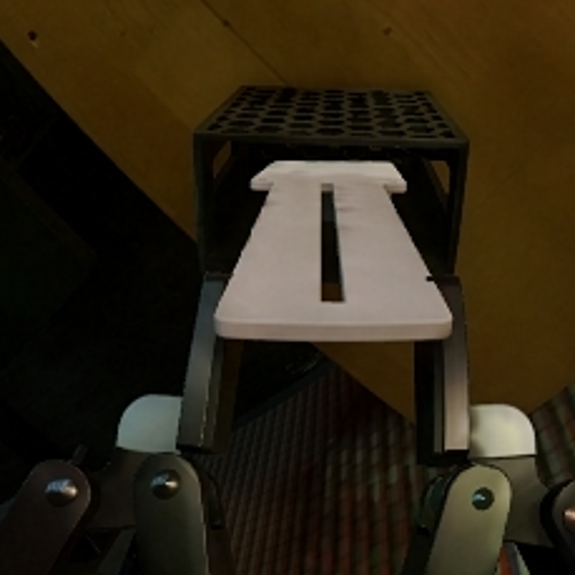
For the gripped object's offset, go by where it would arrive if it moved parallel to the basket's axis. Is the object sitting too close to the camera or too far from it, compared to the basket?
Too close
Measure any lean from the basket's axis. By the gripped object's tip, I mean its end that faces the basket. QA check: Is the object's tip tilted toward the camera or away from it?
The tip is tilted 10° away from the camera.
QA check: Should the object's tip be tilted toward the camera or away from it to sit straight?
The tip should be tilted 10° toward the camera.
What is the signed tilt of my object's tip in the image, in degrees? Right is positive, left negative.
-2°
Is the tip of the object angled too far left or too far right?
Too far left
